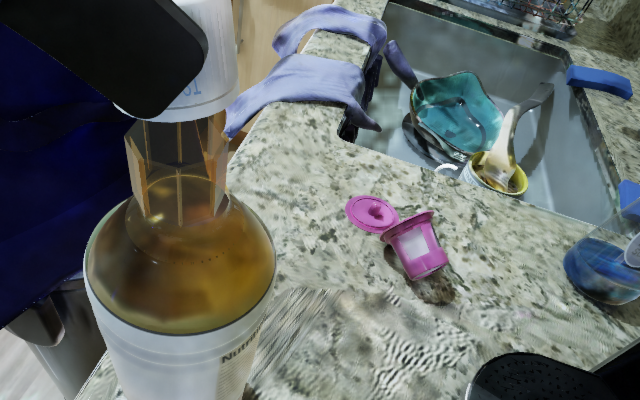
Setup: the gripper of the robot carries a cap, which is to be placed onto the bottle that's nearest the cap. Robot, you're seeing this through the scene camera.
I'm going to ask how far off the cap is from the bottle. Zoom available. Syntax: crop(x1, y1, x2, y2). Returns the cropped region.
crop(110, 10, 330, 230)
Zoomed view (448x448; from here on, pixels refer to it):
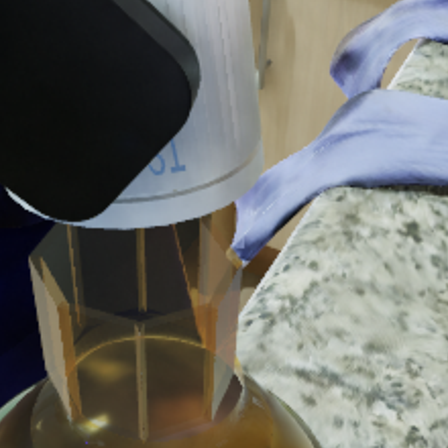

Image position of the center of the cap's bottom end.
x=137, y=163

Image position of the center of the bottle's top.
x=139, y=259

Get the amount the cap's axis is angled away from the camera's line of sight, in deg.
64

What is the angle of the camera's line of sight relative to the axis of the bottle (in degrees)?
50

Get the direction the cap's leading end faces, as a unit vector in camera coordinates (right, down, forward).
[-0.04, 0.75, 0.66]

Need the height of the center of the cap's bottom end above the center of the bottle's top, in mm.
13

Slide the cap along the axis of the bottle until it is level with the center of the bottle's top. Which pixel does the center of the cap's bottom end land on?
x=140, y=248

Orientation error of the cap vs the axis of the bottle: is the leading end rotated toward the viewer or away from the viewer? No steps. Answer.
toward

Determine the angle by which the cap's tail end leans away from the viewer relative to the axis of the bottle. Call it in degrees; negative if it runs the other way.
8

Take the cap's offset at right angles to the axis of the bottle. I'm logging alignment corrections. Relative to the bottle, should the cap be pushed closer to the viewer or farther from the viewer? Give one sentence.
It should be pushed closer to the viewer.

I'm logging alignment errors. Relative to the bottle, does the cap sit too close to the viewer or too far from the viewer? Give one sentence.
It sits too far from the viewer.

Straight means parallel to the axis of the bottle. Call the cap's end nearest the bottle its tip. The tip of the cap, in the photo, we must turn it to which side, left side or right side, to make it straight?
left

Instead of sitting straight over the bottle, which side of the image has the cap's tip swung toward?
Right
